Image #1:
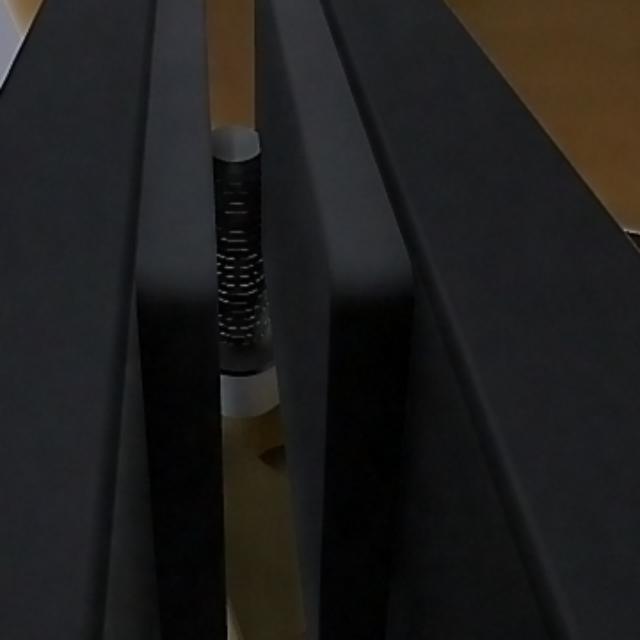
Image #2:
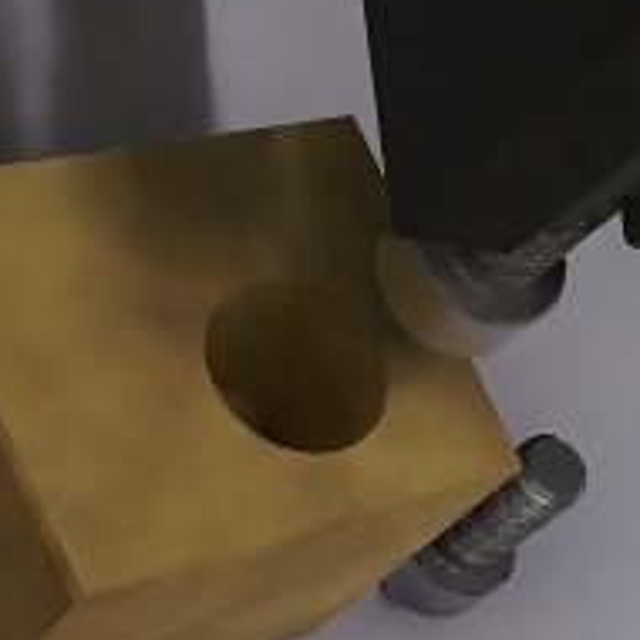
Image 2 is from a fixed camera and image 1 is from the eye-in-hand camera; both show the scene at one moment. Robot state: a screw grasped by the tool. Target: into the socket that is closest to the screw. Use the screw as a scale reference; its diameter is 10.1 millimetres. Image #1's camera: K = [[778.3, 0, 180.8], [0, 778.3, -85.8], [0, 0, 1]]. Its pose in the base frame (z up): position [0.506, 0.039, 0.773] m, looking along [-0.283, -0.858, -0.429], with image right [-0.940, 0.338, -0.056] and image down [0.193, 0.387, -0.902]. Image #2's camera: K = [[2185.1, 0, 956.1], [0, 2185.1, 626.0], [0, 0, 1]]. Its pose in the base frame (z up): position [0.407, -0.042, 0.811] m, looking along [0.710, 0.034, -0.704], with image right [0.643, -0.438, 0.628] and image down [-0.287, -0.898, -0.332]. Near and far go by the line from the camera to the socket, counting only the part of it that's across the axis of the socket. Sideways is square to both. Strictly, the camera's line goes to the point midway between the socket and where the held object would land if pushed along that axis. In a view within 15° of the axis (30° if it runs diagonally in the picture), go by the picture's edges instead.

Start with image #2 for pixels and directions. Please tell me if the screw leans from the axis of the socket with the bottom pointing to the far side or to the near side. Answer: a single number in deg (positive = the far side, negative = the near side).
4
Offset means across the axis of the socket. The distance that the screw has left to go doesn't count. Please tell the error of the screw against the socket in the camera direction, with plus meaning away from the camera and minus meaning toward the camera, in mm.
+5 mm
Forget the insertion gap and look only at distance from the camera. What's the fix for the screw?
Move it toward the camera.
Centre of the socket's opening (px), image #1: (296, 411)
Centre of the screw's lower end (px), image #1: (237, 371)
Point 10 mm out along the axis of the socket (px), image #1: (297, 346)
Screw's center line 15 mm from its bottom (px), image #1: (235, 246)
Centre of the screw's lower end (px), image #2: (447, 284)
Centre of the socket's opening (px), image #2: (298, 365)
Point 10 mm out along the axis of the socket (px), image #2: (368, 295)
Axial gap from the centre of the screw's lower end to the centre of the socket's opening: 9 mm
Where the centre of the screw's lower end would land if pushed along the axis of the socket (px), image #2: (380, 349)
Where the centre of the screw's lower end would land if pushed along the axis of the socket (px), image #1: (240, 433)
